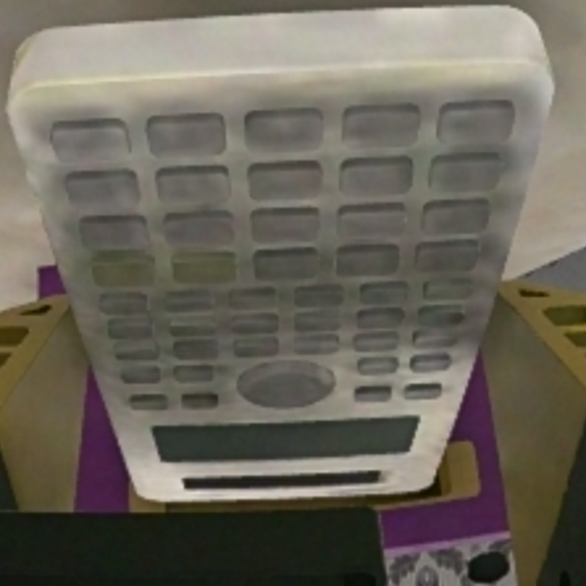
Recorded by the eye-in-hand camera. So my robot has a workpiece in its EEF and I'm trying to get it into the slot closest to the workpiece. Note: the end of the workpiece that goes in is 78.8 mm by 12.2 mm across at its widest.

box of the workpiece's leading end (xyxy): [148, 452, 420, 502]
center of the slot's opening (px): (304, 489)
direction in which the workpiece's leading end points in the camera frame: [0.12, 0.60, 0.79]

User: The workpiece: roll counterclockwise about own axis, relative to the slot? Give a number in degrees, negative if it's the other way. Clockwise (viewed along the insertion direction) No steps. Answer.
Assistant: -4
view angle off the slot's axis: 9 degrees
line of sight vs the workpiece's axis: 20 degrees

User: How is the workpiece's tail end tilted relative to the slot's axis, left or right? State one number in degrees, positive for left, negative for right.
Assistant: -1

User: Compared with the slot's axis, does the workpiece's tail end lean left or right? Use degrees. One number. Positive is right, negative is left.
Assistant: 1
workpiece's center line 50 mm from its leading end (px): (284, 402)
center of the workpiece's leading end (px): (284, 479)

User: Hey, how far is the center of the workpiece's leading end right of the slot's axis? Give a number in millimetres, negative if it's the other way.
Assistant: -5.4

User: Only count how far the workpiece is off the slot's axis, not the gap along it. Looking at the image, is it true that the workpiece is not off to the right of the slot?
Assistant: Yes
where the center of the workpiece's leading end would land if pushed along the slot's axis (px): (284, 480)

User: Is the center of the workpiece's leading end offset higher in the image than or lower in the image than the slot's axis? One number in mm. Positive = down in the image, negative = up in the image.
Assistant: -3.0

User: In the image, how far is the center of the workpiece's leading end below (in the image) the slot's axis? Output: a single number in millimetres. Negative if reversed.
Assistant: -3.0

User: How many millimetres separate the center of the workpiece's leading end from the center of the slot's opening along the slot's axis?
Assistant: Can't tell exactly from nearly end-on: about 0 to 11 mm. A look from the side would settle it.
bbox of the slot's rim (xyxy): [157, 448, 452, 527]

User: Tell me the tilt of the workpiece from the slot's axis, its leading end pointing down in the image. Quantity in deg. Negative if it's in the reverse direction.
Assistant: 11
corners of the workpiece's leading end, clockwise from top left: (150, 462), (416, 452), (420, 492), (148, 502)
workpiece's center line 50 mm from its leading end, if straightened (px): (283, 441)
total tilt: 11 degrees
